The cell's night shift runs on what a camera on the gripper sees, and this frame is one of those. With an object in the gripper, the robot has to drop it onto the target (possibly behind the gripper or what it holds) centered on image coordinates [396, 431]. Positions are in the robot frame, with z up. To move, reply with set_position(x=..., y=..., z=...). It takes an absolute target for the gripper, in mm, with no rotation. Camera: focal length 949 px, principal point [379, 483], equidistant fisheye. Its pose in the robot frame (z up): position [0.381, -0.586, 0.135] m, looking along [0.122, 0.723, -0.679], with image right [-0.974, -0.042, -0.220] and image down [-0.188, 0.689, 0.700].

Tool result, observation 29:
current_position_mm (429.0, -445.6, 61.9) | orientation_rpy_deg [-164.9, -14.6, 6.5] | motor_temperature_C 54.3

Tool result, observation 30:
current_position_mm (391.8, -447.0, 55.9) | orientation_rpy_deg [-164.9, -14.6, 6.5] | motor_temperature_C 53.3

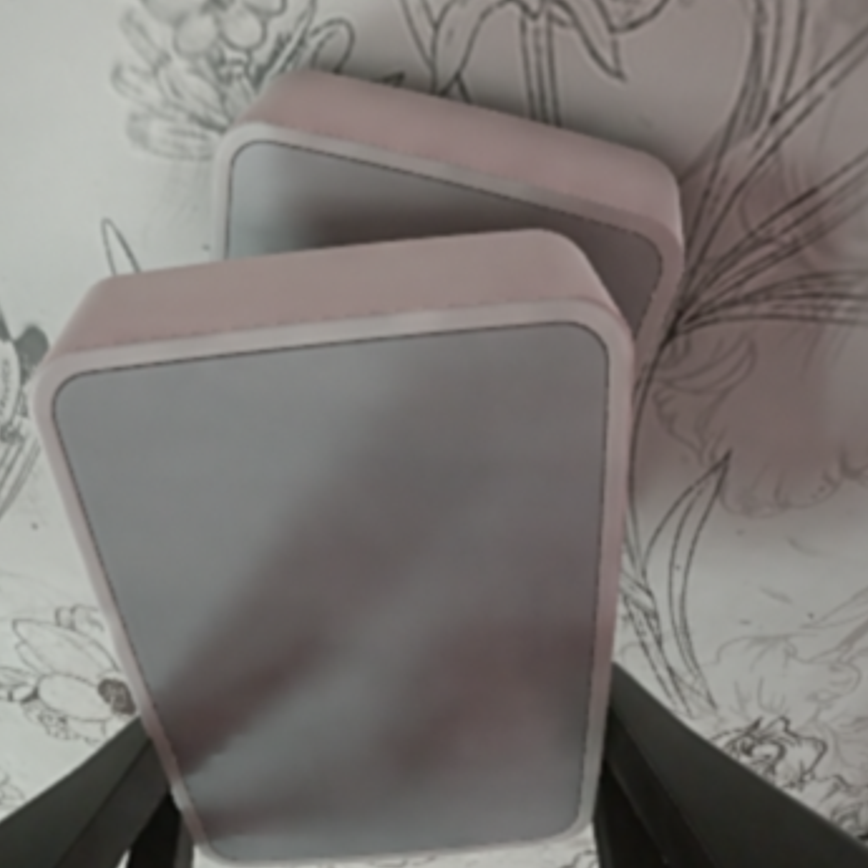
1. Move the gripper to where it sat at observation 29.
set_position(x=429.0, y=-445.6, z=61.9)
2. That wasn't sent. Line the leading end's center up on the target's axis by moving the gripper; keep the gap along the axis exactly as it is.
set_position(x=392.0, y=-451.2, z=55.9)
